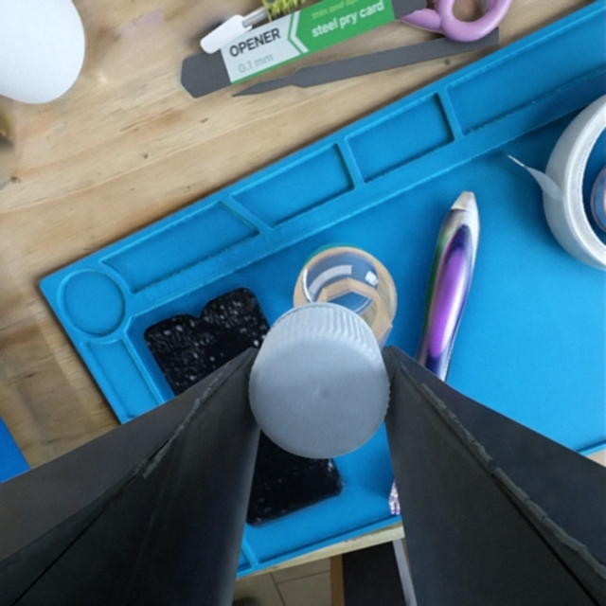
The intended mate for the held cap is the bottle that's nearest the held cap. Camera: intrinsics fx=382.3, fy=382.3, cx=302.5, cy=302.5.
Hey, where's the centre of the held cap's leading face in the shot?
[320, 358]
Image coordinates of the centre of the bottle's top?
[351, 326]
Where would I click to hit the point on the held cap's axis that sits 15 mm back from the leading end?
[318, 382]
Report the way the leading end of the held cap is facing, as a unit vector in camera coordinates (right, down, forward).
[0.06, -0.24, 0.97]
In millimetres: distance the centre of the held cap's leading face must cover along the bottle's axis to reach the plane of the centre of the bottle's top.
23 mm
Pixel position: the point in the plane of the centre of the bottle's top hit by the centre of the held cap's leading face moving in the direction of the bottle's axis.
[320, 333]
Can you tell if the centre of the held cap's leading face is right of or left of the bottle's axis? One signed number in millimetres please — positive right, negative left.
-11
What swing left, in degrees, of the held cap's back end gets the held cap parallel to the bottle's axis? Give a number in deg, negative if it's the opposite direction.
-1
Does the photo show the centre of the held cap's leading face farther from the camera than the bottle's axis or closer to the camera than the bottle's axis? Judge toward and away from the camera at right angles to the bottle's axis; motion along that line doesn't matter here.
farther
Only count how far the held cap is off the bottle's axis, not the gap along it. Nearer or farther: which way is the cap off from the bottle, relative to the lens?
Farther
